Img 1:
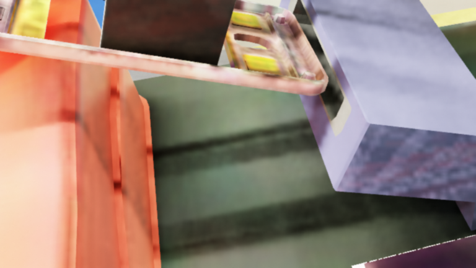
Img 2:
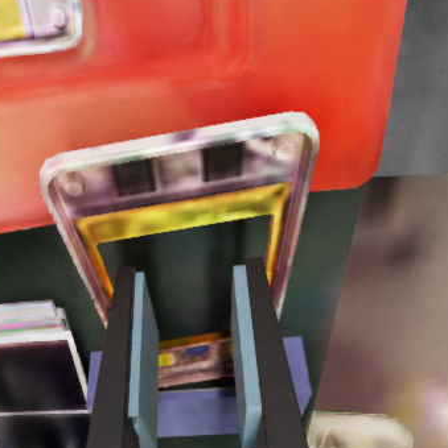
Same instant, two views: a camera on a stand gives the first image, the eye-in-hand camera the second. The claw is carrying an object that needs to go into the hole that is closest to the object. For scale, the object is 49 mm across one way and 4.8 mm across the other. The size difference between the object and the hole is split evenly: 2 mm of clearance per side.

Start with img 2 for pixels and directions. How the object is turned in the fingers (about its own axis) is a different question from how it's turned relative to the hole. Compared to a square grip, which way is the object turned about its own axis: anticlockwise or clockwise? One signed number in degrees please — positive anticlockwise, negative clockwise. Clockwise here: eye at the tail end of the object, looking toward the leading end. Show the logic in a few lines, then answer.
Across its leading end, its midline runs from (139, 385) to (261, 366)
Square in the fingers, that would run from (139, 378) to (263, 372)
So it's rolled about 7° anticlockwise
So: 7
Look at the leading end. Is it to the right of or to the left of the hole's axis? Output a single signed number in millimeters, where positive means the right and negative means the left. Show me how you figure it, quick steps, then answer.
Leading end at (200, 375), hole at (195, 378)
Gap along the axis ≈ 1.4 mm
Pushed straight in, it lands at (200, 377)
Its miss has a component of 5.7 px to the right
Scale that way ≈ 2.69 px/mm
Offset = 5.7 / 2.69 = 2.1 mm
So: 2.1
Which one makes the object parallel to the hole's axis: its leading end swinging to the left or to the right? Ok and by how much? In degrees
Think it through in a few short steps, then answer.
Leading end at (200, 375)
50 mm back along its center line: (191, 297)
If it were straight, that would be at (187, 296)
The difference has a component of 4.3 px to the right
At about 3.81 px/mm, that's 4.3 / 3.81 = 1.1 mm
Its tail end leans asin(1.1 / 50) = 1° that way, so its leading end points to the left
So: 1° right
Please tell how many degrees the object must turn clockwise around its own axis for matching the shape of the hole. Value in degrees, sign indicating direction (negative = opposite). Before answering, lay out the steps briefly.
Across its leading end, its midline runs from (139, 385) to (261, 366)
Matched to the hole, that would run from (139, 379) to (263, 372)
So it's rolled about 6° anticlockwise
So: 6
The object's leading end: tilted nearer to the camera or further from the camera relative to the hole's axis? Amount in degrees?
1° further
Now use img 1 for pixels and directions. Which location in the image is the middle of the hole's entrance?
(314, 54)
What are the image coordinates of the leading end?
(308, 50)
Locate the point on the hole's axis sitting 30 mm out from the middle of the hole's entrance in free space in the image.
(216, 40)
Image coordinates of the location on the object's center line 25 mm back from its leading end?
(227, 36)
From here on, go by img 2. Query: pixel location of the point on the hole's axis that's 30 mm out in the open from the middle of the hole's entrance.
(187, 338)
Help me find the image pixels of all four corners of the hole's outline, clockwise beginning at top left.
(125, 372), (265, 362), (268, 384), (124, 393)
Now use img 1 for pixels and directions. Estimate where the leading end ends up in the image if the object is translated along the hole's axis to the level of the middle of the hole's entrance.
(312, 50)
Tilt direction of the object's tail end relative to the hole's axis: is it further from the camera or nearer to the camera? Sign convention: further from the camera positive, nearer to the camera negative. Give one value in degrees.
1
